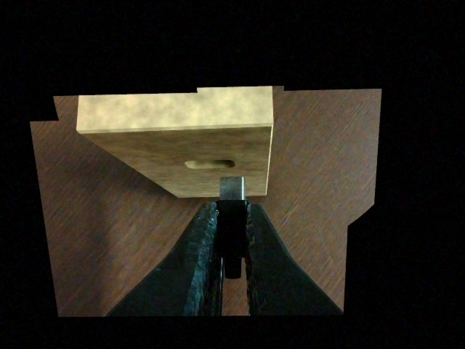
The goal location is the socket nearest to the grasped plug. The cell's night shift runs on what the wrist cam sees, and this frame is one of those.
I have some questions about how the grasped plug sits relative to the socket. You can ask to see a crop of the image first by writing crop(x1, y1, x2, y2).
crop(140, 130, 320, 310)
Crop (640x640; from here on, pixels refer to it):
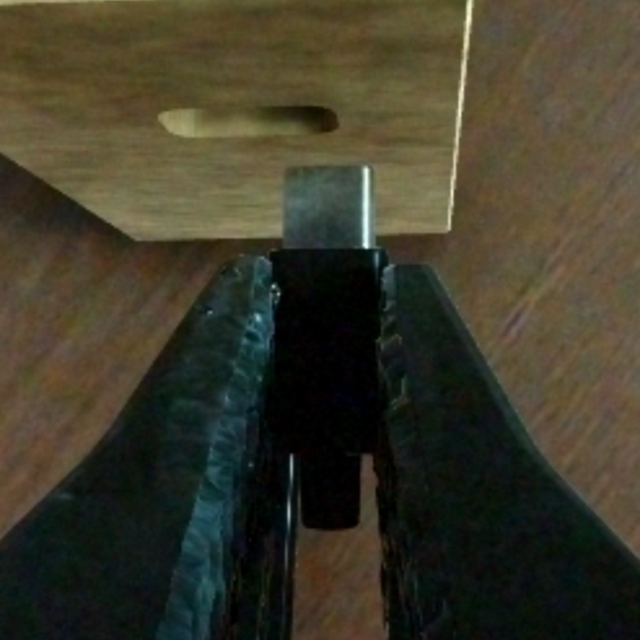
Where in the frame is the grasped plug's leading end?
[328, 166]
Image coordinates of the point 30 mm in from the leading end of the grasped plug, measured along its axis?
[330, 509]
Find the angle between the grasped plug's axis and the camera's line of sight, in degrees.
83°
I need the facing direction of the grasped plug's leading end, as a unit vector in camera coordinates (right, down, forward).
[-0.01, -0.99, 0.13]
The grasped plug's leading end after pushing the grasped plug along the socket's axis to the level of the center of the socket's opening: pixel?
[327, 120]
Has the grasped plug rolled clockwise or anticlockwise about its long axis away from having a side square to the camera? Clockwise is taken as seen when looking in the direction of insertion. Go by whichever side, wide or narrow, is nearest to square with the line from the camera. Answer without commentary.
anticlockwise
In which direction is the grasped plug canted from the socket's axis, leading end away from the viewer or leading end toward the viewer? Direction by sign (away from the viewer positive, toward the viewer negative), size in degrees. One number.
-4
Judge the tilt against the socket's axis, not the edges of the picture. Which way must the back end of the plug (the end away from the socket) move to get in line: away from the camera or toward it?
Toward it
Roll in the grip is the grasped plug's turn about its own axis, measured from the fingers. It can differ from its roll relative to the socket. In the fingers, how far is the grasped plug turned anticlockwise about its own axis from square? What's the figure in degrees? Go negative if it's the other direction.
6
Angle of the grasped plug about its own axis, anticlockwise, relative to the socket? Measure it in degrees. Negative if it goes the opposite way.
3
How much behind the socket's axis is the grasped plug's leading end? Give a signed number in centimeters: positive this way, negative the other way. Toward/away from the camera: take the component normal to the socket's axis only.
-0.1
